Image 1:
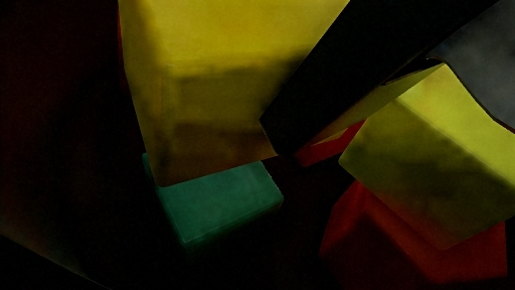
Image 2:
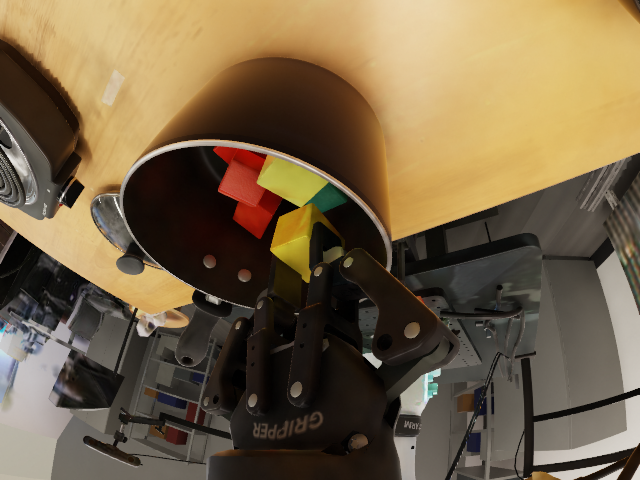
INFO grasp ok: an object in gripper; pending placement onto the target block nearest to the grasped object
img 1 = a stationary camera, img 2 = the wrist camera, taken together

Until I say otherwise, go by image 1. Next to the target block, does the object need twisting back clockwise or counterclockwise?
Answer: counterclockwise
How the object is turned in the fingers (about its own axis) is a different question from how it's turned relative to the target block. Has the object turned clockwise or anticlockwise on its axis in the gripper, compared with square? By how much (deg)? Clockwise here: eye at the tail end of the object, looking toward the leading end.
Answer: clockwise, 7°
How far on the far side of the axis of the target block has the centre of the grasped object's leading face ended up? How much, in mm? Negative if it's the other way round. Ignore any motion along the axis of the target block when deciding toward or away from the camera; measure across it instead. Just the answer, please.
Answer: -0.5
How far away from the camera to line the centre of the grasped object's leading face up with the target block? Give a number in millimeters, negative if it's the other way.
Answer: 0.5
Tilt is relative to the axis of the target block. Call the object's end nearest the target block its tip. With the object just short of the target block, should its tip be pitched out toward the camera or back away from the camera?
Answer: Out toward the camera
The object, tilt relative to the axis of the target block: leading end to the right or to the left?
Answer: left
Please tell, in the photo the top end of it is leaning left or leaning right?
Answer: right
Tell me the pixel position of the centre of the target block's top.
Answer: (213, 175)
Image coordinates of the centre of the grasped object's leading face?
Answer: (234, 105)
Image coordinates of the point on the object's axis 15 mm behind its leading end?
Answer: (253, 52)
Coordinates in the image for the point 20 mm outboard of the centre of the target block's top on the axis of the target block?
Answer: (218, 134)
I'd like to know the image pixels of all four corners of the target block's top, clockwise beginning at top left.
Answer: (139, 152), (236, 119), (287, 199), (182, 249)
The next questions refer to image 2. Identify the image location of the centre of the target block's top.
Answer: (318, 197)
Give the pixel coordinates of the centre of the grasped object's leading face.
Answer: (312, 228)
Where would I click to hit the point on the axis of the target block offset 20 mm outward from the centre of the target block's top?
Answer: (314, 217)
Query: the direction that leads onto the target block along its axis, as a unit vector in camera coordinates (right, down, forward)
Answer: [0.13, -0.80, 0.58]
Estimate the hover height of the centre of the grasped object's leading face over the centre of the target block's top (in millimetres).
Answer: 32.0 mm
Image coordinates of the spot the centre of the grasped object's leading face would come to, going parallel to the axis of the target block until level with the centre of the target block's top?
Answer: (318, 194)
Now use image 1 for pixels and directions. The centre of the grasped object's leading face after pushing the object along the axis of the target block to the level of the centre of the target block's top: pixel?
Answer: (221, 178)
